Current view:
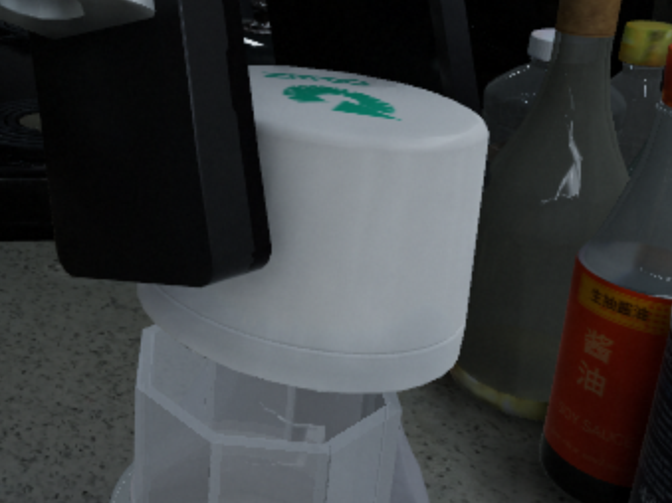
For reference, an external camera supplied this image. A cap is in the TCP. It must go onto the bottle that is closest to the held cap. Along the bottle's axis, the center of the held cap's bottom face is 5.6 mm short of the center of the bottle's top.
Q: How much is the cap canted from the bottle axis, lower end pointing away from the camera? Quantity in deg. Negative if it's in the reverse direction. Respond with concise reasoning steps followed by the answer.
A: If it were straight, the cap would be seen about 60° from end-on
It's seen about 65° from end-on
Its back end leans 65 - 60 = 5° away from the camera, so its lower end points towards the camera
Answer: -5
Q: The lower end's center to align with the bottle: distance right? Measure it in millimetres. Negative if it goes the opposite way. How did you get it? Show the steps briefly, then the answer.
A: Lower end at (290, 308), bottle at (262, 367)
Gap along the axis ≈ 5.6 mm
Pushed straight on, it lands at (286, 353)
Its miss has a component of 23.1 px right
Scale that way ≈ 9.72 px/mm
Offset = 23.1 / 9.72 = 2.4 mm
Answer: -2.4
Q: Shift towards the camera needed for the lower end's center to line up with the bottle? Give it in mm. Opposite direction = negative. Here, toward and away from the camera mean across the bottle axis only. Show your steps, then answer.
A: Lower end at (290, 308), bottle at (262, 367)
Gap along the axis ≈ 5.6 mm
Pushed straight on, it lands at (286, 353)
Its miss has a component of 16.5 px away from the camera
Scale that way ≈ 5.29 px/mm
Offset = 16.5 / 5.29 = 3.1 mm
Answer: 3.1
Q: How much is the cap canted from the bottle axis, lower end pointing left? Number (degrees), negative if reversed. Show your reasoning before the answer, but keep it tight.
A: Lower end at (290, 308)
20 mm back along its center line: (318, 128)
If it were straight, that would be at (305, 131)
The difference has a component of 13.1 px right
At about 10.49 px/mm, that's 13.1 / 10.49 = 1.2 mm
Its back end leans asin(1.2 / 20) = 3° that way, so its lower end points left
Answer: 3
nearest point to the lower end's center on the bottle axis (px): (266, 321)
